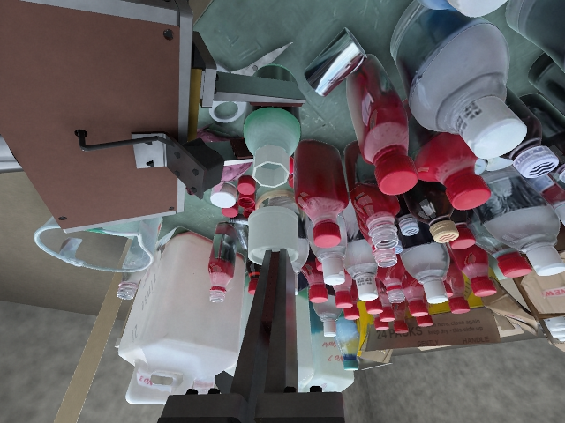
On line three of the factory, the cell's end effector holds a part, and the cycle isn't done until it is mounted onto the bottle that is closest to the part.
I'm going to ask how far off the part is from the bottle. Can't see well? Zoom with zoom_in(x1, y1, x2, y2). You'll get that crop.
zoom_in(220, 130, 360, 270)
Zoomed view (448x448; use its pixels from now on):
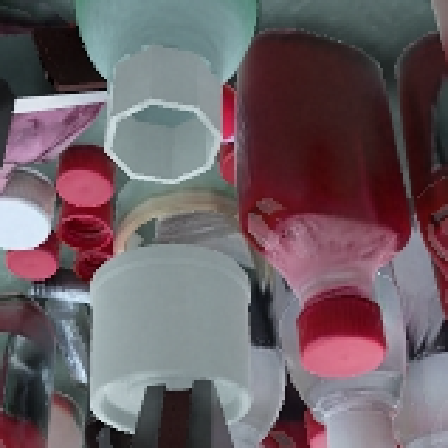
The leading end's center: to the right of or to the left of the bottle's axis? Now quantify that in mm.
2 mm right
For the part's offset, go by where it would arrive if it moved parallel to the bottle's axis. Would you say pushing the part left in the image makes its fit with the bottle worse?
No
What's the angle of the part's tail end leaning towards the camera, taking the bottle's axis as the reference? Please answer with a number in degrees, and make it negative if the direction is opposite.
-3
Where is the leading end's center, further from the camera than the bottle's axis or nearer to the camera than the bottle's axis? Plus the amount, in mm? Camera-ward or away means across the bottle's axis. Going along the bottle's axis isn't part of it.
6 mm further
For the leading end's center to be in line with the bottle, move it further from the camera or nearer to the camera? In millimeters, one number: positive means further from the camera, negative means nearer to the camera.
-6
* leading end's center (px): (170, 283)
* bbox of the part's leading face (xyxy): [90, 238, 248, 322]
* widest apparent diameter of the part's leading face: 158 px
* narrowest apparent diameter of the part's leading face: 84 px
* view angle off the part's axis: 58°
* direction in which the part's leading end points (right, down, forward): [-0.03, -0.83, 0.55]
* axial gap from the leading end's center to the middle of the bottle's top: 32 mm
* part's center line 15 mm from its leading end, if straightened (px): (168, 350)
